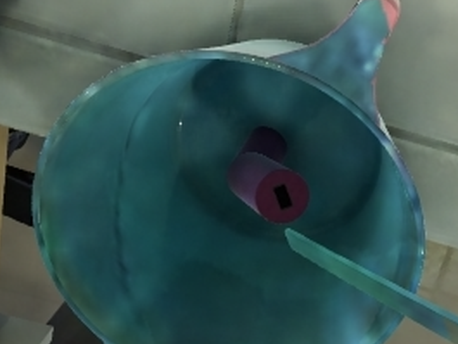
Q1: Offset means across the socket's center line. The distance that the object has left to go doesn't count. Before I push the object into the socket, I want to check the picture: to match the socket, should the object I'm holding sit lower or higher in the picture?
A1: higher
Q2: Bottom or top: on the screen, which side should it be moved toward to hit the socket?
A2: top
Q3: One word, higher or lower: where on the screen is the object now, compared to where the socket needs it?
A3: lower
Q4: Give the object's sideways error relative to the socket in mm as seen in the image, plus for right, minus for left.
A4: -6.6 mm
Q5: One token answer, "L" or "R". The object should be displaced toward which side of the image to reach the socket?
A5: R
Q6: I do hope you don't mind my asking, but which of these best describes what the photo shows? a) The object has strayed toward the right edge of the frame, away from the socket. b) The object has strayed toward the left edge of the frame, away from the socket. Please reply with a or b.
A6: b
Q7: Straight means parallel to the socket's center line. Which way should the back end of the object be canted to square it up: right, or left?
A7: It should be canted left.
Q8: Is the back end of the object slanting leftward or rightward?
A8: It slants rightward.
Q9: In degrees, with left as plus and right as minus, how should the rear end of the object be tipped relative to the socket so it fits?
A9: +6.0°
